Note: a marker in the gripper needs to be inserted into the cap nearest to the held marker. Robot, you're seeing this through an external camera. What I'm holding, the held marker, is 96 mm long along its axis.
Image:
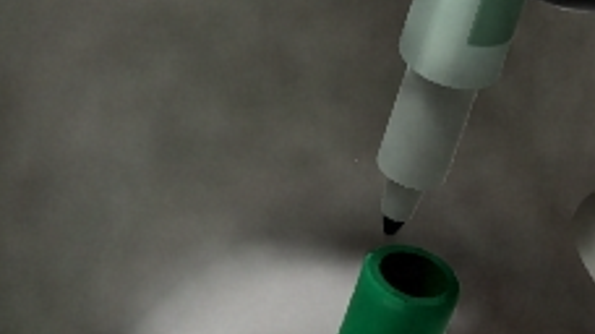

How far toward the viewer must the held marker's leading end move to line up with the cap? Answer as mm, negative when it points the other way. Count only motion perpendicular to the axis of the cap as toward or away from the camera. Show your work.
Leading end at [388, 234], cap at [413, 274]
Gap along the axis ≈ 4.3 mm
Pushed straight in, it lands at [375, 268]
Its miss has a component of 7.5 px toward the viewer
Scale that way ≈ 5.85 px/mm
Offset = 7.5 / 5.85 = 1.3 mm
=> -1.3
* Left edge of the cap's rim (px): [379, 262]
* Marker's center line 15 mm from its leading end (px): [430, 113]
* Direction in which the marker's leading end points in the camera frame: [-0.26, 0.77, 0.57]
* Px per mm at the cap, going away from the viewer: 5.8
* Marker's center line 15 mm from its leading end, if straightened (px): [433, 112]
